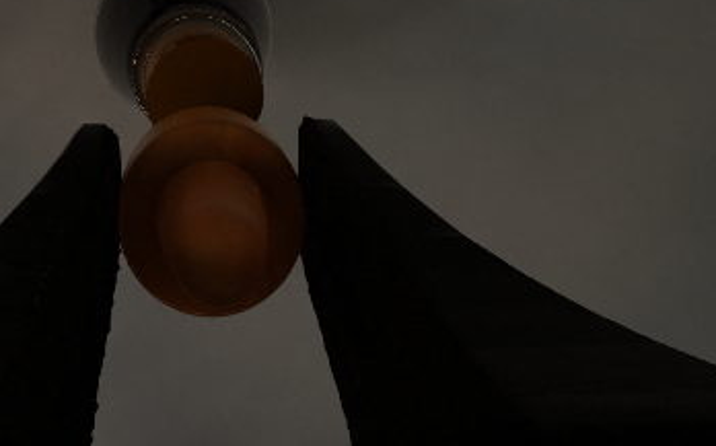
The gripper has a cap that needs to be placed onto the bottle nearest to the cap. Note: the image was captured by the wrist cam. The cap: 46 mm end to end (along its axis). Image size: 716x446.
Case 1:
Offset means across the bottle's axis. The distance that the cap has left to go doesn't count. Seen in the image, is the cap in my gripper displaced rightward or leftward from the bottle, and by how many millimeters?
Leftward, 4.8 mm
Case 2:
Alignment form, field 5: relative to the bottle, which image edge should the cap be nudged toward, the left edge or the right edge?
Right edge
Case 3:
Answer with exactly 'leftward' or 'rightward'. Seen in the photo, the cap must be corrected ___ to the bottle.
rightward
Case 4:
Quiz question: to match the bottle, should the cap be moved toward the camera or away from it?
Toward it
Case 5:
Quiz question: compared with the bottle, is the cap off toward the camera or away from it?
Away from it
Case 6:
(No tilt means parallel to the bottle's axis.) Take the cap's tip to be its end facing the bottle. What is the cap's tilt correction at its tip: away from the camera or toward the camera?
The tip needs 15° toward the camera.
